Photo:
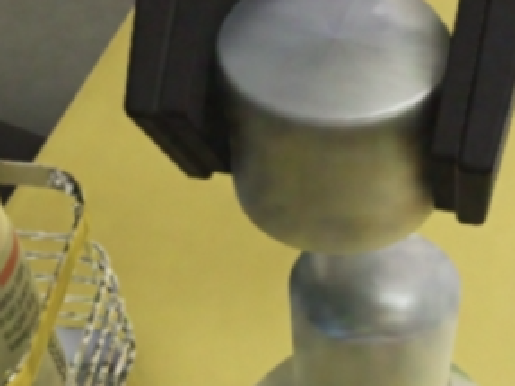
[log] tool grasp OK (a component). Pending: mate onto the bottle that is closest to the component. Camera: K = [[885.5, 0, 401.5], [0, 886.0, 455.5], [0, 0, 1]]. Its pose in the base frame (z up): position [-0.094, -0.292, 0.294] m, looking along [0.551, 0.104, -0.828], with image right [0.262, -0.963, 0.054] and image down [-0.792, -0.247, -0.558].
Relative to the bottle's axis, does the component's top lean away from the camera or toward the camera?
Toward
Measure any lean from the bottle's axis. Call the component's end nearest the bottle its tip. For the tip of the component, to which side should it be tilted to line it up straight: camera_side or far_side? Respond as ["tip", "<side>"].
["tip", "camera_side"]
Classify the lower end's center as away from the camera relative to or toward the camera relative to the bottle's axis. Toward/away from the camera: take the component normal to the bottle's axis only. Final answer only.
Away
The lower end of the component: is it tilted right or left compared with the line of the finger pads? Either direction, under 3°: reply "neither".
neither
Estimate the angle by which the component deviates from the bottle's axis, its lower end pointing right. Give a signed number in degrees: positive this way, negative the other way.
1
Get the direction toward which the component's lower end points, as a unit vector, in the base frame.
[0.08, 0.01, -1.00]
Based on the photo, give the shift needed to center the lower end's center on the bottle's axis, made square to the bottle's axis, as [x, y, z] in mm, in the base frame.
[0.1, -5.9, 0.0]
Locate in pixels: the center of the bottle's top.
(375, 284)
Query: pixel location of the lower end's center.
(338, 182)
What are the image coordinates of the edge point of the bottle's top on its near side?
(375, 350)
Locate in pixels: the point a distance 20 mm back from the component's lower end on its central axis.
(335, 56)
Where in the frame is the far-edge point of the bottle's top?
(375, 224)
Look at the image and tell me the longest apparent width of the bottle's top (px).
174 px
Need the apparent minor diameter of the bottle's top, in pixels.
125 px
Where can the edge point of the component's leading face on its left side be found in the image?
(234, 180)
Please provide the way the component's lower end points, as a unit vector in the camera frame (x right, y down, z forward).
[-0.04, 0.49, 0.87]
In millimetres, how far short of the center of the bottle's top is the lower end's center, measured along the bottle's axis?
18 mm
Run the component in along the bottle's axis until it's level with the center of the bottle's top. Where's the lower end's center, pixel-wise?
(339, 276)
